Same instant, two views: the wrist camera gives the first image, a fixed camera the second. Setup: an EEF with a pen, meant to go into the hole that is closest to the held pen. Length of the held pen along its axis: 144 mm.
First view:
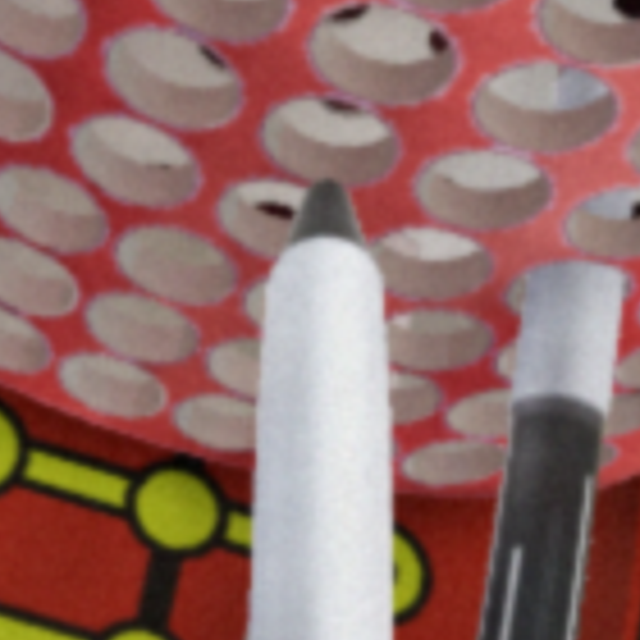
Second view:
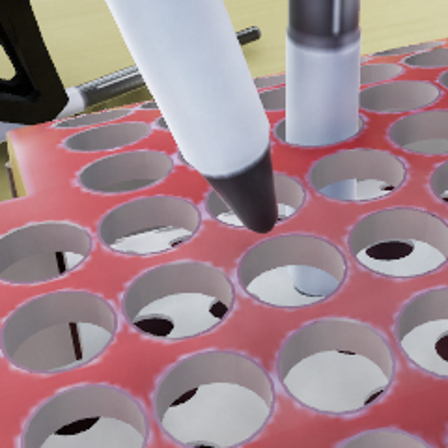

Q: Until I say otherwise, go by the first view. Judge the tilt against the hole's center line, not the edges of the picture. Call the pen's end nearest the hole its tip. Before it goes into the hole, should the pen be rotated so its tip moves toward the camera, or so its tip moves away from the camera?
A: It should be rotated so its tip moves toward the camera.
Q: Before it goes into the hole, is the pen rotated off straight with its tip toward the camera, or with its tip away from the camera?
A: It's rotated with its tip away from the camera.
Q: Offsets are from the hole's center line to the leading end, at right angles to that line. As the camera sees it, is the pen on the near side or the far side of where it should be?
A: the near side
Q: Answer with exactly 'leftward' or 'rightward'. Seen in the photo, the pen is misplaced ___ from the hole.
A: rightward
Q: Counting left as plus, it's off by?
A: -0.6 mm
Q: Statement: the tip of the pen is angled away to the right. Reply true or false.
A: false
